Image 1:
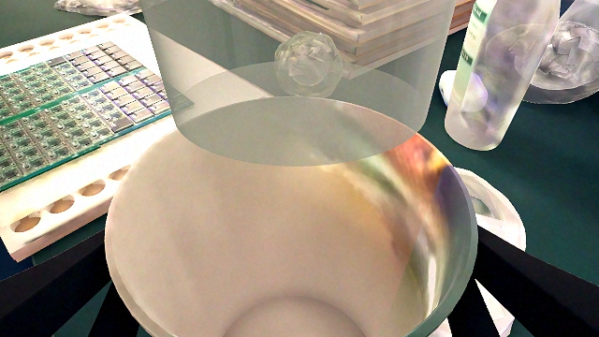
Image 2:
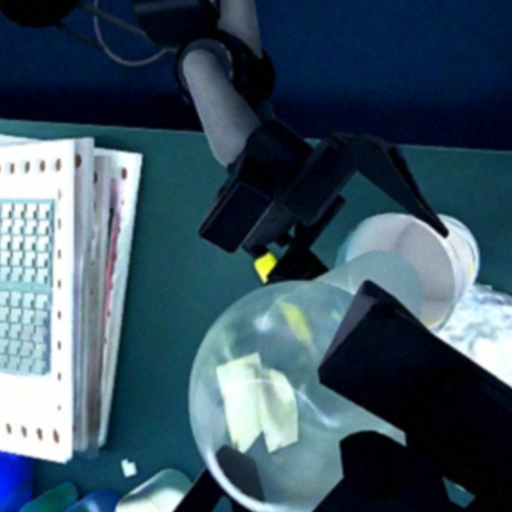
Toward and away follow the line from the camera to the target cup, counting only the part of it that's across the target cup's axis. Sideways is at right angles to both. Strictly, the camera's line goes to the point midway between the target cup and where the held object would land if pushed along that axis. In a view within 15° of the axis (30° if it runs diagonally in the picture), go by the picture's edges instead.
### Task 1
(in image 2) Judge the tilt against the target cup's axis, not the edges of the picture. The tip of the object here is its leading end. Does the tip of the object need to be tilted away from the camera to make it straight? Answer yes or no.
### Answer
no
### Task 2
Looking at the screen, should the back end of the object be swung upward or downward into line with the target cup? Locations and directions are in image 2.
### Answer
upward
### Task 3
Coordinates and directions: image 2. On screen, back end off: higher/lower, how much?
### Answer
Lower, 8°
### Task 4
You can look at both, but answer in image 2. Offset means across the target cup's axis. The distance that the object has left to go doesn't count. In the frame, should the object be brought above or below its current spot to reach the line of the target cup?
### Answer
Above
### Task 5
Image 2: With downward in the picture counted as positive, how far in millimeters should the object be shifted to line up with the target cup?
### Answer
-3.6 mm
